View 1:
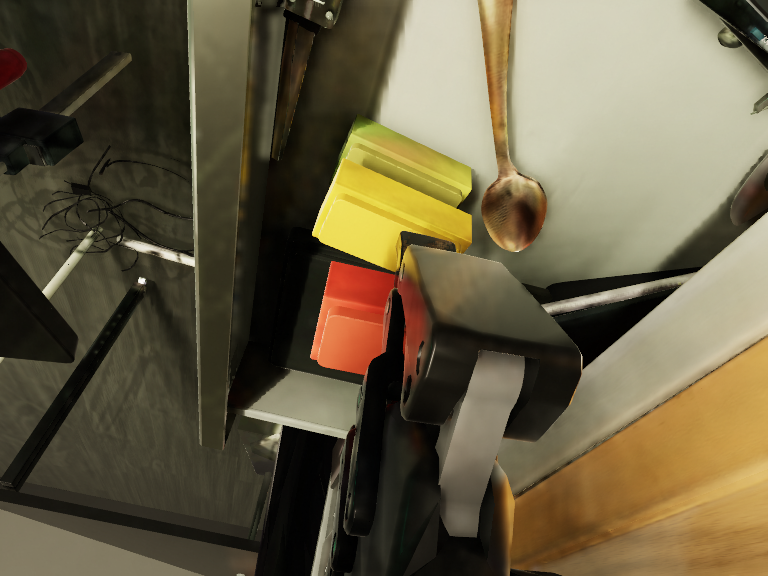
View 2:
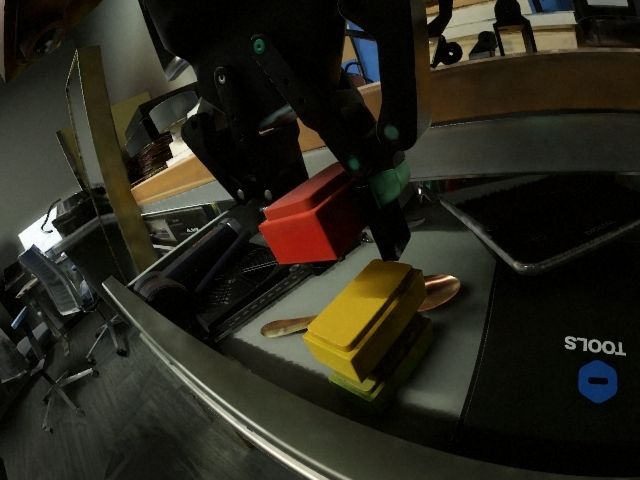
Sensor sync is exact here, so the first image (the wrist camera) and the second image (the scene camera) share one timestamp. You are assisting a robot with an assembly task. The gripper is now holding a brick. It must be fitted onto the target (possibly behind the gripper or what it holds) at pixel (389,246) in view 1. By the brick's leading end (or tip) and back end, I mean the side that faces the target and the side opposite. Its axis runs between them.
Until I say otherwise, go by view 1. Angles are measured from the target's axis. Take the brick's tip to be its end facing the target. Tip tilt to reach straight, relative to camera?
7.0° toward the camera.

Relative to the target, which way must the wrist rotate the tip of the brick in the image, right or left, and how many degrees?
Right, 3.4 degrees

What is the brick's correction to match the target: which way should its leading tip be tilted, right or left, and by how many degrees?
Right, 3.4 degrees

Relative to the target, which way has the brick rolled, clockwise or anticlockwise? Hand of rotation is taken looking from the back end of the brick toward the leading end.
Anticlockwise

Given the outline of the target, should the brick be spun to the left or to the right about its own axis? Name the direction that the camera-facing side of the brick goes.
Right

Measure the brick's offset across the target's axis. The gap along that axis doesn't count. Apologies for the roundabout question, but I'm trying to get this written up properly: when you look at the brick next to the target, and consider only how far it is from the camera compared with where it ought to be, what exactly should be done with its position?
Move it farther from the camera

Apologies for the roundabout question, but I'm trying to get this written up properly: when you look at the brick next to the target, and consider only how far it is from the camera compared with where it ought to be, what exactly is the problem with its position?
It's too close to the camera
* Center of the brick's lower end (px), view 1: [406, 310]
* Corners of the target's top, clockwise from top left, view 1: [336, 196], [465, 251], [434, 288], [315, 241]
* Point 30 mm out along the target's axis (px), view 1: [380, 299]
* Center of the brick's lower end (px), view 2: [344, 223]
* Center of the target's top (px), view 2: [362, 295]
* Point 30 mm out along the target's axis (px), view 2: [344, 245]
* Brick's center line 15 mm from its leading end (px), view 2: [331, 193]
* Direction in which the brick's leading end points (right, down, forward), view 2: [0.42, 0.85, 0.32]
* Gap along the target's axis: 35 mm
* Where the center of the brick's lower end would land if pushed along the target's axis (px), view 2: [365, 282]
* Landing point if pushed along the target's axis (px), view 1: [413, 247]

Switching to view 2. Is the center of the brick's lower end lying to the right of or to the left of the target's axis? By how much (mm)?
4 mm right

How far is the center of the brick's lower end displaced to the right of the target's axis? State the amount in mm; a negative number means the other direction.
4
